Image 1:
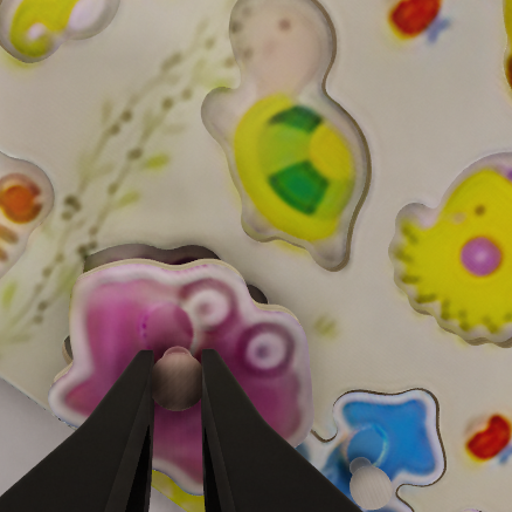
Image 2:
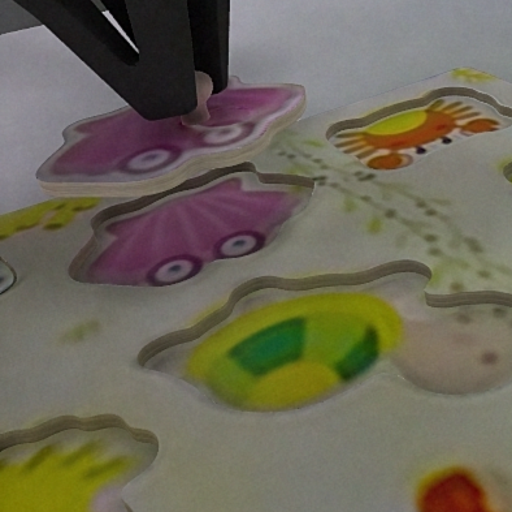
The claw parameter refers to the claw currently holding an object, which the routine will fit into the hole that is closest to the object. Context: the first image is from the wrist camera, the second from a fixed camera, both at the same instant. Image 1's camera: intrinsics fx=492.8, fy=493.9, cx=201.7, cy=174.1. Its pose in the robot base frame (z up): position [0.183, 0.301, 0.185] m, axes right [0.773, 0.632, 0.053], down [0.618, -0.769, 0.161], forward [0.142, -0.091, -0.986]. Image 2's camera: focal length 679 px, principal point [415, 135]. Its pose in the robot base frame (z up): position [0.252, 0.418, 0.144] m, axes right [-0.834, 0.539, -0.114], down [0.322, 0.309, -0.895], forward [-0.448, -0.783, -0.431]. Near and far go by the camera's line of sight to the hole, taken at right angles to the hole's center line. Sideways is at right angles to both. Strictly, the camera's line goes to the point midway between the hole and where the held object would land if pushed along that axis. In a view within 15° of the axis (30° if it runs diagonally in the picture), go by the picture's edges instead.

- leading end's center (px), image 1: [186, 366]
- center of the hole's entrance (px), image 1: [174, 333]
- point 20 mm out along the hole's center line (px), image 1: [173, 371]
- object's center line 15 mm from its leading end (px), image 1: [187, 405]
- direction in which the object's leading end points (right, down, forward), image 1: [-0.06, -0.16, 0.99]
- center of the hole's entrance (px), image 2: [198, 219]
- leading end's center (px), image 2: [182, 136]
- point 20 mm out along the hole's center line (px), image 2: [178, 155]
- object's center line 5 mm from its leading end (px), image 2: [177, 118]
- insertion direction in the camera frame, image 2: [0.11, 0.90, 0.43]
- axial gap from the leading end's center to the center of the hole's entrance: 27.1 mm
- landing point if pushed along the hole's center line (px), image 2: [209, 227]
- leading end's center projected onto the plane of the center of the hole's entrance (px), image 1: [184, 315]
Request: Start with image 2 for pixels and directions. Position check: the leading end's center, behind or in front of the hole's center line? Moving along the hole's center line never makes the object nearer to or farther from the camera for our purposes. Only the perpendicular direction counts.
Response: in front
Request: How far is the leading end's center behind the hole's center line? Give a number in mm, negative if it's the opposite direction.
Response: -5.9
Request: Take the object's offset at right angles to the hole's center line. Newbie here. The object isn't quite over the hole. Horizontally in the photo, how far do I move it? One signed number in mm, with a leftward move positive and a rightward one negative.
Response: +2.2 mm
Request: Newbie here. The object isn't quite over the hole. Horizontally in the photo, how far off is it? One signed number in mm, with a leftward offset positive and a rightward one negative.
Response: -2.2 mm
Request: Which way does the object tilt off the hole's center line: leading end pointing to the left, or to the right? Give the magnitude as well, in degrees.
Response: 0°
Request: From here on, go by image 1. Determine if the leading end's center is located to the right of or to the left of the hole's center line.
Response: right
